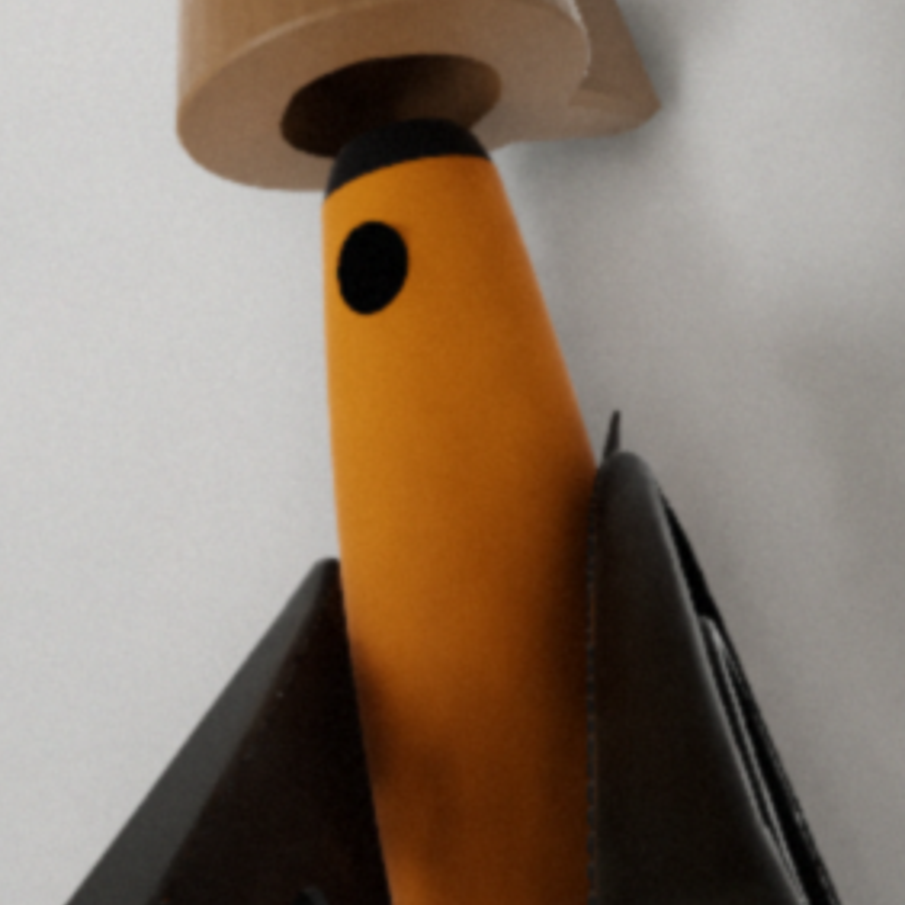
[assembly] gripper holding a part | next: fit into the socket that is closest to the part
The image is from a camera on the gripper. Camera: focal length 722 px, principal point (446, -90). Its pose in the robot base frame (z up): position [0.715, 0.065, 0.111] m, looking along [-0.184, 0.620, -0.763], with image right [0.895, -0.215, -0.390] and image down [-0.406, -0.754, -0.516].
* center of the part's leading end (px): (402, 145)
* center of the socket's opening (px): (394, 111)
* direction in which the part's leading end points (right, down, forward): [-0.22, -0.76, 0.61]
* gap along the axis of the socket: 1.5 mm
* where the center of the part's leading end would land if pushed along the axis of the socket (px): (400, 134)
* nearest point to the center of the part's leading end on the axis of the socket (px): (396, 122)
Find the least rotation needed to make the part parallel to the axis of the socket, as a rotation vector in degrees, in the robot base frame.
[0, 0, 0]
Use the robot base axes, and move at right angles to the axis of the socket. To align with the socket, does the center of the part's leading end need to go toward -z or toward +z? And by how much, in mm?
+z, 6.9 mm
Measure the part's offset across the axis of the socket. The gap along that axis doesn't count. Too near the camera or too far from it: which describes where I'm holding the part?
Too far from it.
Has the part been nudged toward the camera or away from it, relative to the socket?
Away from it
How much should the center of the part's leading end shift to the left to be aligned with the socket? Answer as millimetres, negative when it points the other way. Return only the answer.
0.2
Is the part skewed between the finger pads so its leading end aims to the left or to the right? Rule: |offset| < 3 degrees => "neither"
neither
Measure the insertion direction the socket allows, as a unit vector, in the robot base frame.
[0.00, 1.00, 0.00]
